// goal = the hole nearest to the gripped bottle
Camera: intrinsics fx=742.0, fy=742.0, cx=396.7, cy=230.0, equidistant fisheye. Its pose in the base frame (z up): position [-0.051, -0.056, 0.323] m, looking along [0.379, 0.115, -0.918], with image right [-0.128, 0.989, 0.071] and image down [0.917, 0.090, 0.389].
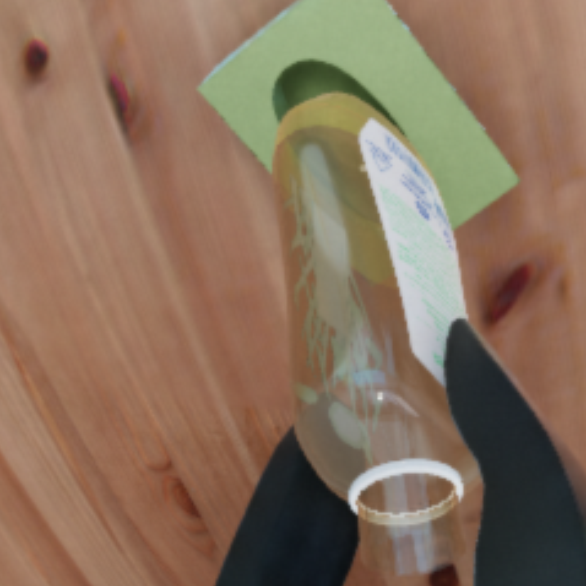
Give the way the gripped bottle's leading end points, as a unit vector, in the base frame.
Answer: [-0.27, -0.07, -0.96]
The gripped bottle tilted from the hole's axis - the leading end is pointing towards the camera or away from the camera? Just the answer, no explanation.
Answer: towards
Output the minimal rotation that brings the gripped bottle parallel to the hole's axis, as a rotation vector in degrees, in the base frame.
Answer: [4, -15, 0]
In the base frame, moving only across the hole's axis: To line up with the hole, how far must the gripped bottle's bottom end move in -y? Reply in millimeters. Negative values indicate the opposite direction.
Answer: 3.4
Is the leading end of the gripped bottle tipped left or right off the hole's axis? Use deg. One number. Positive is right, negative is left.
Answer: -1
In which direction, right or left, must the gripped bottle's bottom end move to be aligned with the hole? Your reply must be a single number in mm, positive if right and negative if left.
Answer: -3.8
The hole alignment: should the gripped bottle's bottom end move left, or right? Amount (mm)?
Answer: left, 3.8 mm
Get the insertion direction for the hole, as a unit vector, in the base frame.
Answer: [0.00, 0.00, -1.00]
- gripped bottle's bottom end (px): [363, 164]
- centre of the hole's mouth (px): [351, 145]
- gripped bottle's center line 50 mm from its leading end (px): [374, 259]
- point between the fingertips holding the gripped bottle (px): [398, 376]
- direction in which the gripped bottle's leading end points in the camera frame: [-0.10, -0.62, 0.77]
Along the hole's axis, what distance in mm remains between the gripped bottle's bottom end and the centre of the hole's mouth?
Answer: Hard to tell at this size: about 26 to 56 mm. A closer look would settle it.
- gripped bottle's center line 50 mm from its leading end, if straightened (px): [368, 218]
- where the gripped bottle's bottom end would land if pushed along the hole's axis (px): [360, 139]
